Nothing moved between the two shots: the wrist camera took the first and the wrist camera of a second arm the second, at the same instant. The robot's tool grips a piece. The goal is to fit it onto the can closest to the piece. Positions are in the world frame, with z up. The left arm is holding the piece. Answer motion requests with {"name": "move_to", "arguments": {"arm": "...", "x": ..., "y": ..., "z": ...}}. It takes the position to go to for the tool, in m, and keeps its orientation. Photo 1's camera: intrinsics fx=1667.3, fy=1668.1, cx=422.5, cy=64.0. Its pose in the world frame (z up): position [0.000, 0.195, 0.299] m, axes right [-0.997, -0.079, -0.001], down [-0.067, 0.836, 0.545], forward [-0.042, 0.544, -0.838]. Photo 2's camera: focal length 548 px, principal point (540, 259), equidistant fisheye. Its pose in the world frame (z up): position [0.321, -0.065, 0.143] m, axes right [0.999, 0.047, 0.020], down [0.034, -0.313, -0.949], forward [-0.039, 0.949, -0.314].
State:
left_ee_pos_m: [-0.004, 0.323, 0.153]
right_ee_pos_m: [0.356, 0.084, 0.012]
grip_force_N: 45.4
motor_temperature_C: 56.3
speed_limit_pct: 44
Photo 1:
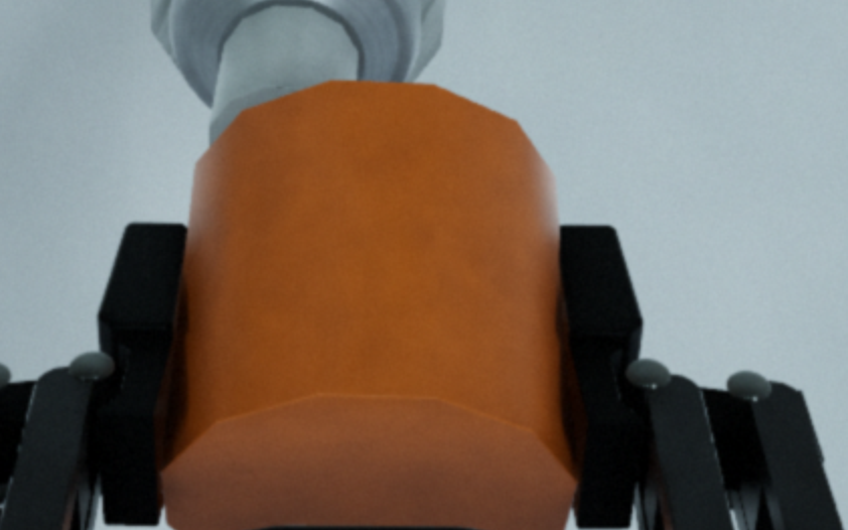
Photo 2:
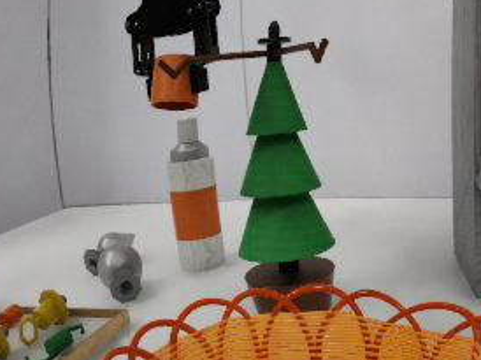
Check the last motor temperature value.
56.3 C
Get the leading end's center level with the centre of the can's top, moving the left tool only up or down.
{"name": "move_to", "arguments": {"arm": "left", "x": -0.004, "y": 0.323, "z": 0.141}}
